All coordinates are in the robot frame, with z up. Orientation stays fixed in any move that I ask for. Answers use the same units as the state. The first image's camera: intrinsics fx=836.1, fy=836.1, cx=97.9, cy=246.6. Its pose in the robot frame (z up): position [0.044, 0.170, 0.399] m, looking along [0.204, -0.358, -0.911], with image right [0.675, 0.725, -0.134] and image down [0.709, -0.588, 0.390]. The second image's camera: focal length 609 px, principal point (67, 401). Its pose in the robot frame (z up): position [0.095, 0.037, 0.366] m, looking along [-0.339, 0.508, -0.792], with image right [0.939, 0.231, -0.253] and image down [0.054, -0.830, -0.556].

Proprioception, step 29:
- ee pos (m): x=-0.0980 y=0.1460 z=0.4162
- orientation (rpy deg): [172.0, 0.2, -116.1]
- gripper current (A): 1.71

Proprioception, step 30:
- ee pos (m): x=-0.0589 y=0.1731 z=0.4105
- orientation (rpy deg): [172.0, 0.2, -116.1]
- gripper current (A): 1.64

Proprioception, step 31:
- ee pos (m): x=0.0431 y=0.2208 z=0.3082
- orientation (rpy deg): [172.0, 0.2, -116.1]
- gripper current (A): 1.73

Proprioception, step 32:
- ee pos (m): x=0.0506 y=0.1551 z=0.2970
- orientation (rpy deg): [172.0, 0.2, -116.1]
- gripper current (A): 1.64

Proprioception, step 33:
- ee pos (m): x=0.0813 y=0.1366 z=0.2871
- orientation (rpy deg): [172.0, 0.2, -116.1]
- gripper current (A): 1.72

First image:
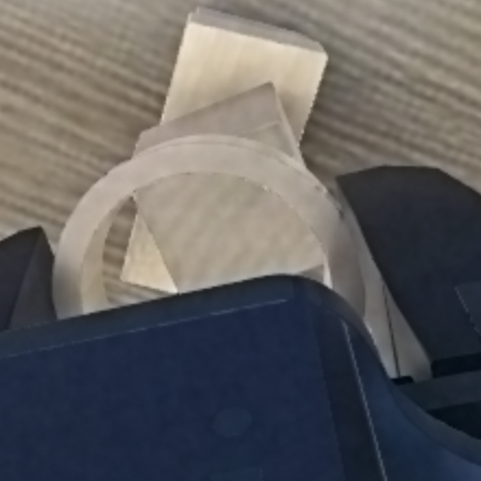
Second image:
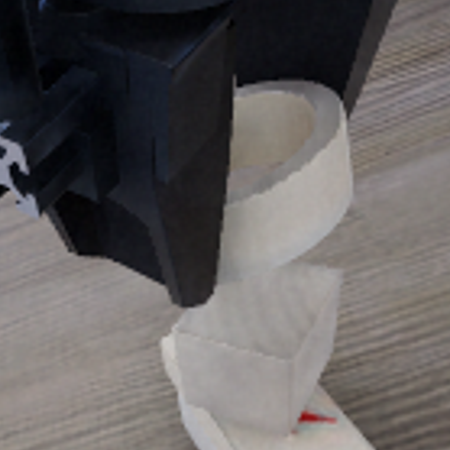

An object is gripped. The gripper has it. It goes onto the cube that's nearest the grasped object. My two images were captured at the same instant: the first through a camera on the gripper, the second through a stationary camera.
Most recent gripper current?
1.72 A
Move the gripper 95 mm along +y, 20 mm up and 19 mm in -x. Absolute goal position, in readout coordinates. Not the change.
x=0.0623 y=0.2316 z=0.3071
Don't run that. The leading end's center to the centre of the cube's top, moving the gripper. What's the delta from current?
x=0.0034 y=0.0014 z=-0.0257
